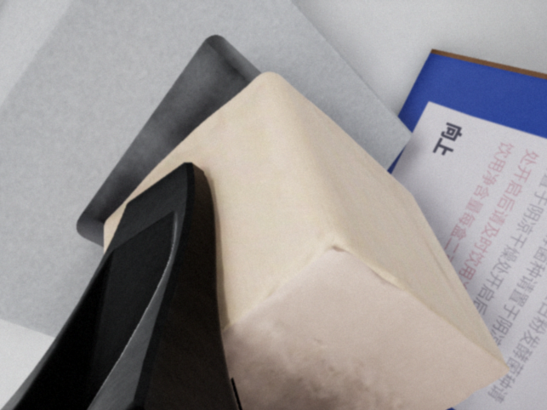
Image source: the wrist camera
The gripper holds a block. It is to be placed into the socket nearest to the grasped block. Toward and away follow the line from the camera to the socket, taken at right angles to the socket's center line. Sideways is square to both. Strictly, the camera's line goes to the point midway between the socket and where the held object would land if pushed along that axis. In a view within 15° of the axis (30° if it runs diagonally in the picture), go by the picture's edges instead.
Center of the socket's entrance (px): (221, 186)
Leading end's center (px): (261, 206)
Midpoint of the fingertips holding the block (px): (273, 261)
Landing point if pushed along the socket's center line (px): (234, 185)
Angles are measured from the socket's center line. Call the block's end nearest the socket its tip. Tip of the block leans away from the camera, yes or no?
Yes
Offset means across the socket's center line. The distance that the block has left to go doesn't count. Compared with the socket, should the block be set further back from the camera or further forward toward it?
Further forward
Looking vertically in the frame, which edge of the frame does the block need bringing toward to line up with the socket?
The bottom edge
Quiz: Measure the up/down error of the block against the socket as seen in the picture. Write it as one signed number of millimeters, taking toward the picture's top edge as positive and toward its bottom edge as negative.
+2.1 mm
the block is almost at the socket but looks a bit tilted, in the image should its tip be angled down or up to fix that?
its tip should be angled down.
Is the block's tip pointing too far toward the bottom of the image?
No
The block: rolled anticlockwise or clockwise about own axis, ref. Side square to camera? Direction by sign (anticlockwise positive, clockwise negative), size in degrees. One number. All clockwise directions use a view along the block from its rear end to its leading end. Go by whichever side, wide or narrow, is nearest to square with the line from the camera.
30
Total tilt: 24°
